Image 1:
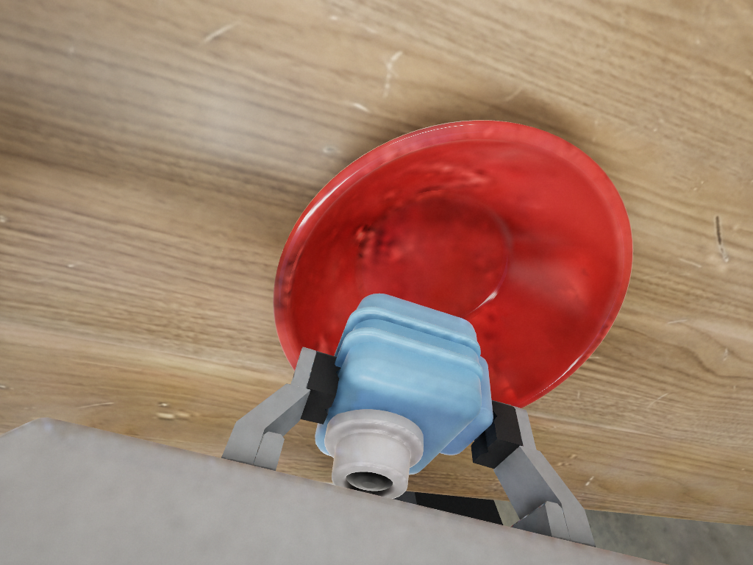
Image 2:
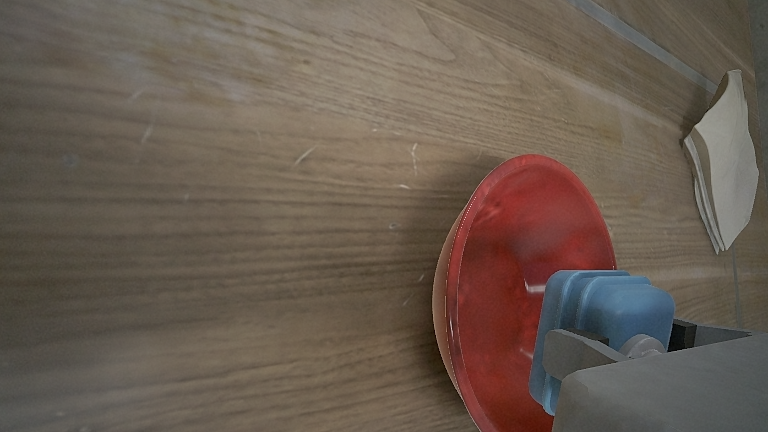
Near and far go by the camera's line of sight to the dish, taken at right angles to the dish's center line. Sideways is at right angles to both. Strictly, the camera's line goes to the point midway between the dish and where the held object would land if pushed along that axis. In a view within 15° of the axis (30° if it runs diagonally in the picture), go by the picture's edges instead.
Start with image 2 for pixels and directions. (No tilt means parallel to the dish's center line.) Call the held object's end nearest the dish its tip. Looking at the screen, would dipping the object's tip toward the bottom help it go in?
Yes
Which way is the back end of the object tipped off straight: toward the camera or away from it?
The back end is tipped toward the camera.
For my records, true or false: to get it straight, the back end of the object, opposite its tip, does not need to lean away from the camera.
False
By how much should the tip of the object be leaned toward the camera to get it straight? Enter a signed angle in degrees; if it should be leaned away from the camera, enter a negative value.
6°
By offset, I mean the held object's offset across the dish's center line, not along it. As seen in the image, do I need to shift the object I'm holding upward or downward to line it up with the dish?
upward
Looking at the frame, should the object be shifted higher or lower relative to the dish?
Higher
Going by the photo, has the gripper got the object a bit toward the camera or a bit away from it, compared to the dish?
A bit toward the camera, 29 mm.
